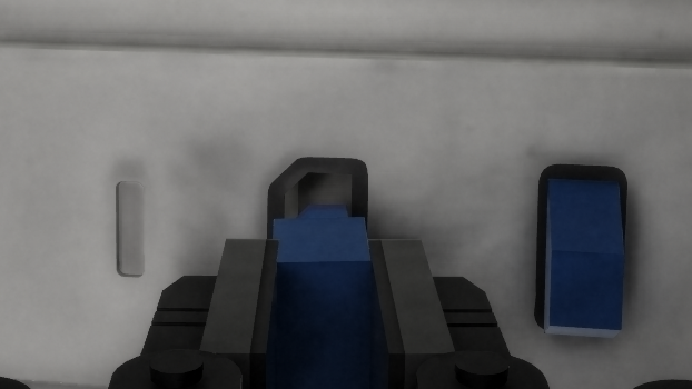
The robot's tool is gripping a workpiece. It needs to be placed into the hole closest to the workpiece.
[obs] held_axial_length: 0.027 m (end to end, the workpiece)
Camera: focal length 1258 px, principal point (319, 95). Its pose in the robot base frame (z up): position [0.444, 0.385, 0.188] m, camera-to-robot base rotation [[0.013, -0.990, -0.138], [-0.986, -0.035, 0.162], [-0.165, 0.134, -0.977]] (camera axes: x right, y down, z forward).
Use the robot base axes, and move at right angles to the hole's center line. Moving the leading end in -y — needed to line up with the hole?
No
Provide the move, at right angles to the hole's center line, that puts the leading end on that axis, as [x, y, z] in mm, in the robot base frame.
[3.6, 0.7, 0.0]
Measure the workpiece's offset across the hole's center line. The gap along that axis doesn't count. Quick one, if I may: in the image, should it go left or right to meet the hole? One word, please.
left
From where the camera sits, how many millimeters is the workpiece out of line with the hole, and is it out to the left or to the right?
0.6 mm, to the right
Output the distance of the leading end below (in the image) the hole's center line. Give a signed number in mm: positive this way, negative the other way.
3.6
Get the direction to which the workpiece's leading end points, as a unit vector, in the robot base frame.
[0.08, 0.18, -0.98]
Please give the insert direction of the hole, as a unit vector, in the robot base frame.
[0.00, 0.00, -1.00]
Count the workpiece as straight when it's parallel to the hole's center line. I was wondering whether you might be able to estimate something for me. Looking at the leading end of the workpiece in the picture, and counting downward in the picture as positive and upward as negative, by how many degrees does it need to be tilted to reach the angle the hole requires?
+5°
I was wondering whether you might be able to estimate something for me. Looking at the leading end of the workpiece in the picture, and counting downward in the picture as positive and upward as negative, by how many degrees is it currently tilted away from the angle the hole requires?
-5°
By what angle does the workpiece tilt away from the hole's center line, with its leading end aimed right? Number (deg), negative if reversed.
-10
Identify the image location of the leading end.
(319, 264)
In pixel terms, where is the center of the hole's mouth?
(316, 236)
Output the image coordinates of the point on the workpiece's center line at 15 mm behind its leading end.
(320, 304)
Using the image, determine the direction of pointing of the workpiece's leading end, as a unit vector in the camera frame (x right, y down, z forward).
[-0.01, -0.22, 0.98]
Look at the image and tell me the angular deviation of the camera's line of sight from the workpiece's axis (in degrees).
20
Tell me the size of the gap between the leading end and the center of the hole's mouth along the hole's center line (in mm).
1.5
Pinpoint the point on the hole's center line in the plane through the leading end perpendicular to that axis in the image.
(315, 239)
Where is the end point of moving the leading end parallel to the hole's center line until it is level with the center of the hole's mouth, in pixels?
(321, 261)
